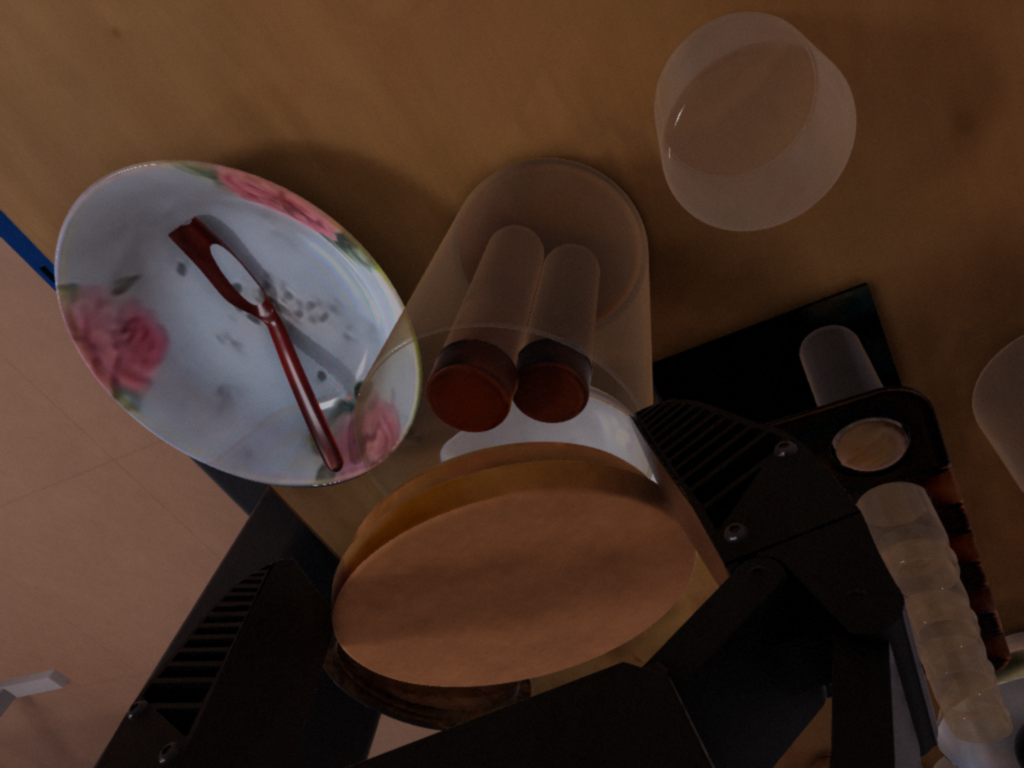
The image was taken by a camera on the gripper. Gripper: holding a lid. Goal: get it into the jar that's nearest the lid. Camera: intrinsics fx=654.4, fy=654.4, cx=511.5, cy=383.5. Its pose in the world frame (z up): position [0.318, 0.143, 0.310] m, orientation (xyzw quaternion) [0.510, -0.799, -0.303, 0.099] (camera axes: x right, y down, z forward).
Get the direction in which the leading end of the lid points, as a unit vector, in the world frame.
[0.26, 0.23, -0.94]

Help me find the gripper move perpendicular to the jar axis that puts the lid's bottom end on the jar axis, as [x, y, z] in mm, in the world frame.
[12.4, 1.4, 0.0]

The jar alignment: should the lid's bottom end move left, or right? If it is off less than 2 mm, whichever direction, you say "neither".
Left

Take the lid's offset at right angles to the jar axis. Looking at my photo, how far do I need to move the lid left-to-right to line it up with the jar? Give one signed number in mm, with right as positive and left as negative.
-8.6 mm

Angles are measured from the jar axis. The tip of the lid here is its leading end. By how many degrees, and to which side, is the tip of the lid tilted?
20° to the left

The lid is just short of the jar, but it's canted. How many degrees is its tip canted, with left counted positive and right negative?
+20°

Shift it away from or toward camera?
Toward

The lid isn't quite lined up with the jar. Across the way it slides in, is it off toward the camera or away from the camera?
away

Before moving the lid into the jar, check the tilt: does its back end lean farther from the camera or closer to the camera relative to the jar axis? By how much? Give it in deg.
4 degrees farther

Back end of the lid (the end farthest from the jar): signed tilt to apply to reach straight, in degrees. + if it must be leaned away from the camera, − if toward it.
-4°

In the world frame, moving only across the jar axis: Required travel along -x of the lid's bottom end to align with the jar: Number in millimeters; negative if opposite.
-12.4

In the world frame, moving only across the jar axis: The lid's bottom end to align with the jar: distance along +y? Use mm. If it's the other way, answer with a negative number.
+1.4
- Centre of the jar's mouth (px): [499, 453]
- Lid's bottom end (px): [508, 543]
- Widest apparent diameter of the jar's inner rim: 294 px
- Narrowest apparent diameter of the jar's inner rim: 216 px
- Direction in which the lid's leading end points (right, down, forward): [-0.19, -0.67, 0.71]
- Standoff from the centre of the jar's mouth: 27.6 mm
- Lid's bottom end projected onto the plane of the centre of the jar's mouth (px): [521, 478]
